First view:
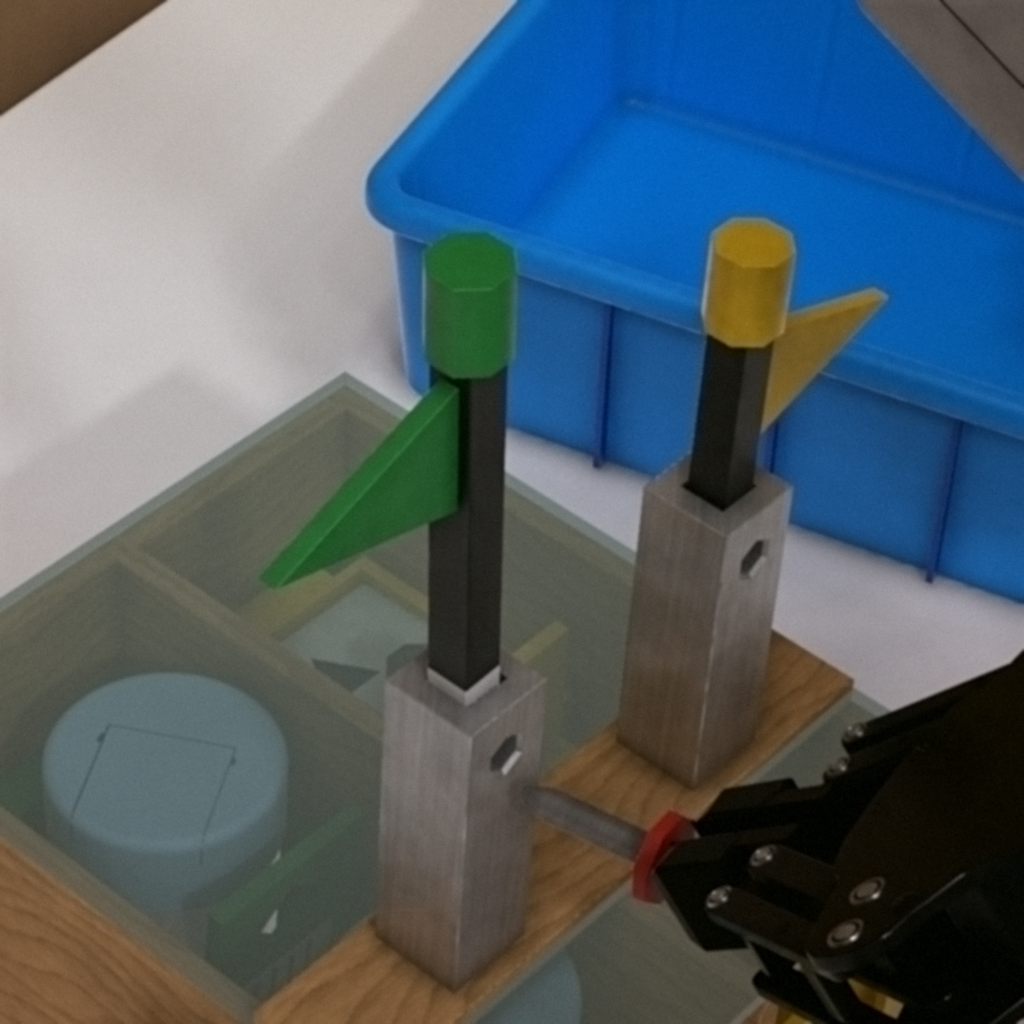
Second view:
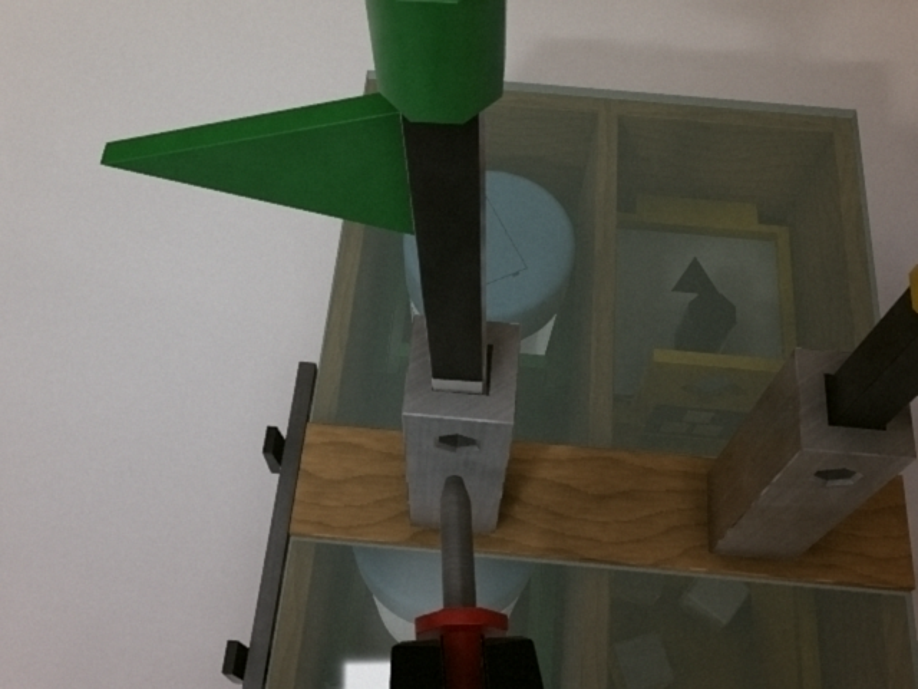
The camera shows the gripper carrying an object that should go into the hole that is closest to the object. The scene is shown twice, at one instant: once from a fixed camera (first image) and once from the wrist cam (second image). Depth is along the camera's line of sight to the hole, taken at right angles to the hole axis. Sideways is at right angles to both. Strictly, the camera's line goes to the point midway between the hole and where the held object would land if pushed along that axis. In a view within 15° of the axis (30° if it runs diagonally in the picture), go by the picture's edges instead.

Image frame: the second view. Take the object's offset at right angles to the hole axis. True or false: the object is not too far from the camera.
False
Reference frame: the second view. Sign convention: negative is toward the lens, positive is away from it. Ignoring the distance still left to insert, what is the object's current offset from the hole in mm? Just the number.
6.0
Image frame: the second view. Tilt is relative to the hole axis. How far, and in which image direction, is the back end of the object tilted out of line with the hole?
7° to the right
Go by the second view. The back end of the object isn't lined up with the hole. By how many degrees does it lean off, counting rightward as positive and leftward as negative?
+7°
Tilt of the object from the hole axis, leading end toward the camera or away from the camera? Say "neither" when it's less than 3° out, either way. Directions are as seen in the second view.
Away
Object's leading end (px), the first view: [524, 793]
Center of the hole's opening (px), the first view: [505, 755]
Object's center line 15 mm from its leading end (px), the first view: [596, 826]
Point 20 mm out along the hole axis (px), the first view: [593, 815]
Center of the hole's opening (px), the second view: [456, 443]
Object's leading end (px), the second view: [453, 478]
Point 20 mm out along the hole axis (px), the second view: [447, 549]
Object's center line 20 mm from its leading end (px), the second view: [458, 581]
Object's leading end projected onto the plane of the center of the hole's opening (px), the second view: [456, 454]
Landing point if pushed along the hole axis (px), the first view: [503, 779]
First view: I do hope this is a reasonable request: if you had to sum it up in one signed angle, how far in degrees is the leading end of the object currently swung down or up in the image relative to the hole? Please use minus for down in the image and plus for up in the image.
-9°
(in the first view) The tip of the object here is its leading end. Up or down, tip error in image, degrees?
Down 9°
